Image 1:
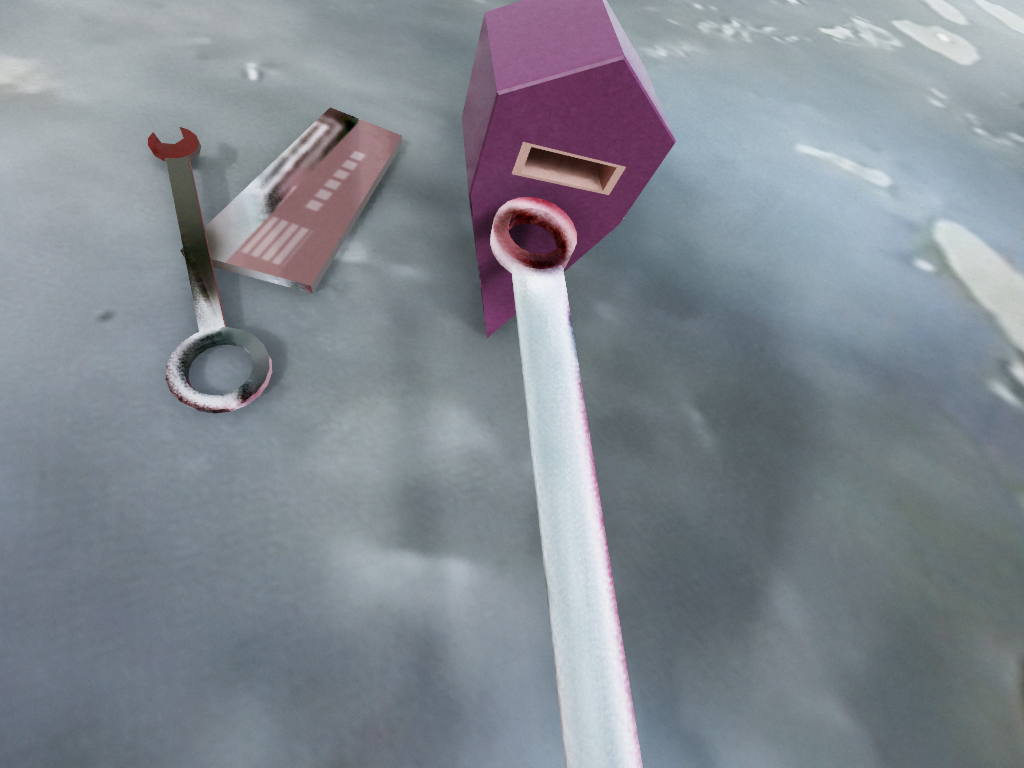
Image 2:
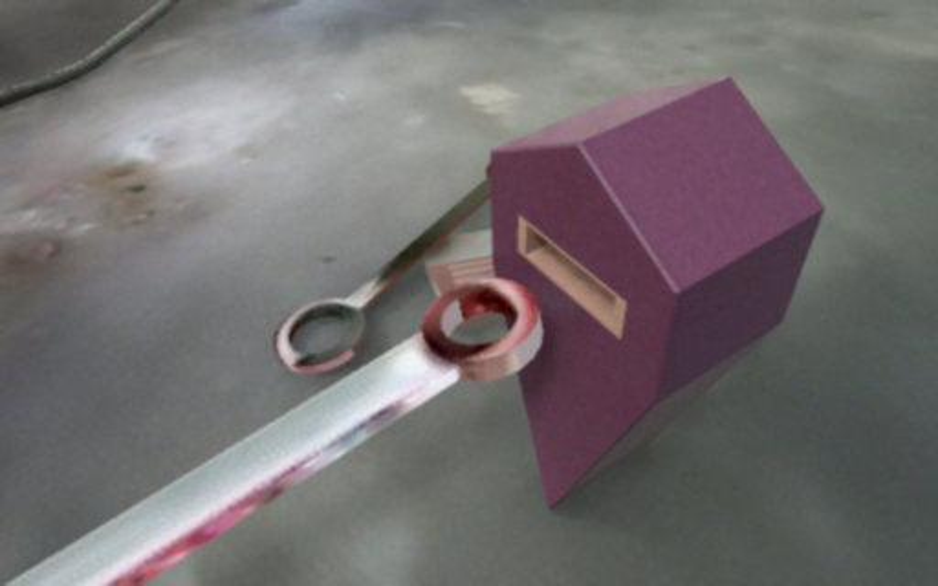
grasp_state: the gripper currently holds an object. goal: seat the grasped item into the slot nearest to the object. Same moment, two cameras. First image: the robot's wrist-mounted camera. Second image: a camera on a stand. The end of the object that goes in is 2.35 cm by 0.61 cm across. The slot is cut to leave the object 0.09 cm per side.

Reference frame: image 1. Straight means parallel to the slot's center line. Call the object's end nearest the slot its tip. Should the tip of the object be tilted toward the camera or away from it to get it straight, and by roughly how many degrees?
Away from the camera, 5°

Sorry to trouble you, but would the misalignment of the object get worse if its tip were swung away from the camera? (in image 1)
No

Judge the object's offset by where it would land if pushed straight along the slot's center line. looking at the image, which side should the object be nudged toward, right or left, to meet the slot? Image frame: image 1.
right

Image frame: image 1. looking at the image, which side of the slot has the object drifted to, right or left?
left

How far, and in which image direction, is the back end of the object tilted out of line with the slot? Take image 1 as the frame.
2° to the left

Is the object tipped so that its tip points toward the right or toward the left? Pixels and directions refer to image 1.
Its tip points toward the right.

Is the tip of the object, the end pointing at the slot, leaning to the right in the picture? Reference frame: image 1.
Yes

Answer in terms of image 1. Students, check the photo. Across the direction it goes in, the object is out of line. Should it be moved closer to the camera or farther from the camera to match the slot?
Closer

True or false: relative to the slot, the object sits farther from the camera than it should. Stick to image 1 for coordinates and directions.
True

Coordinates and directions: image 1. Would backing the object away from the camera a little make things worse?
Yes

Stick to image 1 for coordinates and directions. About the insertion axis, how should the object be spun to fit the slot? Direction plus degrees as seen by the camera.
CW 8°

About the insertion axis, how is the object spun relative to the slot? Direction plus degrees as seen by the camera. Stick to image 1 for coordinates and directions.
CCW 8°
